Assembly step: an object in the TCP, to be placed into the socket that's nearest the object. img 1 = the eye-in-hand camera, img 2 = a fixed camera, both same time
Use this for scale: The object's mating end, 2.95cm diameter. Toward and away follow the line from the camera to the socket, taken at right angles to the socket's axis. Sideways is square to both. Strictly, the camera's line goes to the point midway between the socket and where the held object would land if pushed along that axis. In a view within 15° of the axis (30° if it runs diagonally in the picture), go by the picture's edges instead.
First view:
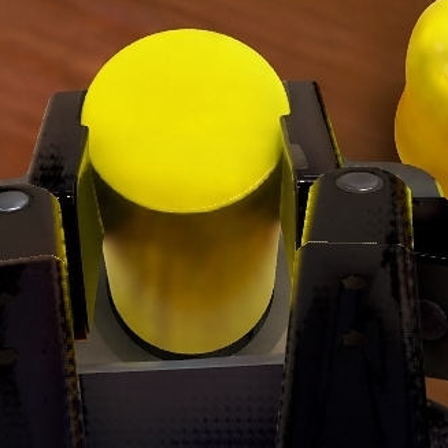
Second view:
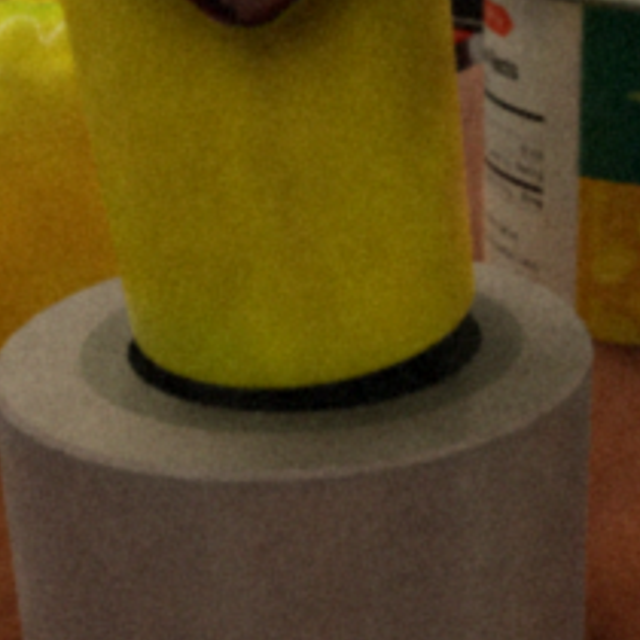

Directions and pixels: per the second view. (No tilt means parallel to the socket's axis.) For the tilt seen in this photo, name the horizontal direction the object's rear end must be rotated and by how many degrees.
Right, 5.2°

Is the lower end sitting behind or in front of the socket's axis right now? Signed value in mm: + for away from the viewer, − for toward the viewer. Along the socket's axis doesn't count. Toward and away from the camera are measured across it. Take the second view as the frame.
0

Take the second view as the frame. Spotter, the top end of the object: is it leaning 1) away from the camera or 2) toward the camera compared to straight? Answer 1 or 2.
2

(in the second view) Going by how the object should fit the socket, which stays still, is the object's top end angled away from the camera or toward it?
The top end is angled 6.3 degrees toward the camera.
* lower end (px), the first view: (192, 272)
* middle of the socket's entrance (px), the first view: (190, 278)
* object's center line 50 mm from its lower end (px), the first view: (185, 142)
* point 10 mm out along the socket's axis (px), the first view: (197, 261)
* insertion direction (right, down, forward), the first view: [-0.12, 0.53, 0.84]
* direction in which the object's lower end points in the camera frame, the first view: [0.01, 0.59, 0.81]
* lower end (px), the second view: (310, 303)
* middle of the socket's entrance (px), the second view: (311, 338)
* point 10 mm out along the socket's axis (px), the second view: (307, 236)
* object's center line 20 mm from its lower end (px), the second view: (278, 98)
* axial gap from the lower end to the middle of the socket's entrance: 4 mm
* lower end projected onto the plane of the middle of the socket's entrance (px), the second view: (311, 339)
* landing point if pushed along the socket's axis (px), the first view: (189, 278)

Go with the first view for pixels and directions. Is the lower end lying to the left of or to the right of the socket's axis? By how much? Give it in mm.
0 mm
